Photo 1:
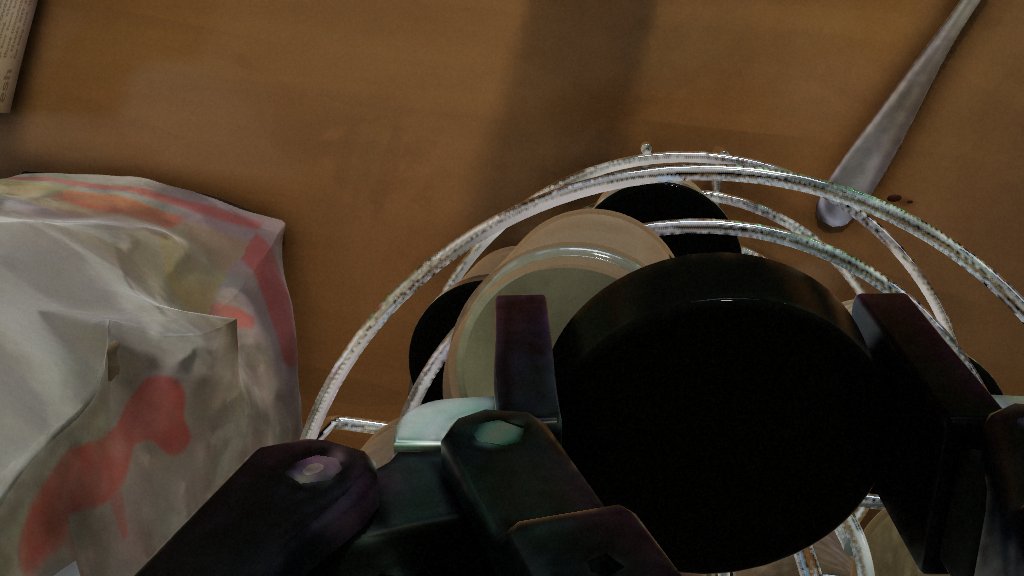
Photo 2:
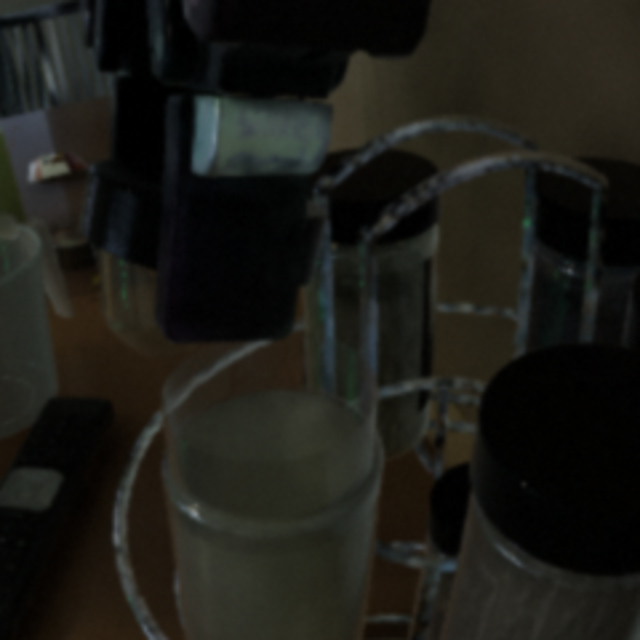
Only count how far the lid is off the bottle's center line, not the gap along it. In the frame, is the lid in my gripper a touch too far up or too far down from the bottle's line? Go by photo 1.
up
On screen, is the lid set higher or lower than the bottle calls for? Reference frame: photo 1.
higher
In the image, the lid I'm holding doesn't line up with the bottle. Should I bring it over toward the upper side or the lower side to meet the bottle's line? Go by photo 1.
lower
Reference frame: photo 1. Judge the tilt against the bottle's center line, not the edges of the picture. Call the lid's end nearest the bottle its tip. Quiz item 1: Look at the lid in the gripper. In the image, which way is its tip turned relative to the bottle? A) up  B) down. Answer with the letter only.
A
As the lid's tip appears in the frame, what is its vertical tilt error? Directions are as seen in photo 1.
Tip tilted up
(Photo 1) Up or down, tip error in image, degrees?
Up 22°
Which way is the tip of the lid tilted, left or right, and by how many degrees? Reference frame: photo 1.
Left, 6 degrees
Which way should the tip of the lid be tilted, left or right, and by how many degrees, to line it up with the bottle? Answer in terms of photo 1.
Right, 6 degrees
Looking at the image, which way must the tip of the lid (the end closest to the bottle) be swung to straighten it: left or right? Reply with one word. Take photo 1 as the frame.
right
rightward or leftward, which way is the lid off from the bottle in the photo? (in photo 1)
rightward
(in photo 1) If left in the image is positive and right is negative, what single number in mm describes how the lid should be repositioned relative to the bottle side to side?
+20.4 mm
